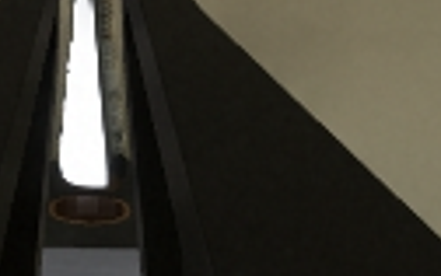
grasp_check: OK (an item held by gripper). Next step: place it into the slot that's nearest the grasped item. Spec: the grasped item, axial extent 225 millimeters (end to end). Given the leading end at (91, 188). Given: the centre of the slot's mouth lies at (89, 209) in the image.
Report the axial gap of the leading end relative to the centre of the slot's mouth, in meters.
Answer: 0.0009 m
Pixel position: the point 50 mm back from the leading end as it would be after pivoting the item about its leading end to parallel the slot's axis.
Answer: (88, 96)
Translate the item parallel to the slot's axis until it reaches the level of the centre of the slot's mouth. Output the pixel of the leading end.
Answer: (91, 190)
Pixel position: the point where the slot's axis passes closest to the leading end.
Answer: (89, 207)
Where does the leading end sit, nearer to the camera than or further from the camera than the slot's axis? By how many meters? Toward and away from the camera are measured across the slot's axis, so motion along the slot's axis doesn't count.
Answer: further, 0.0044 m
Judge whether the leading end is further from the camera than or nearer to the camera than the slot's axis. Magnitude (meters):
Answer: further, 0.0044 m
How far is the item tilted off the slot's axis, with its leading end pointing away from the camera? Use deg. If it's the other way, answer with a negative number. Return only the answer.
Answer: -0.4
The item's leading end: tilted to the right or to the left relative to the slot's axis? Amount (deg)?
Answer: left, 0.7 deg
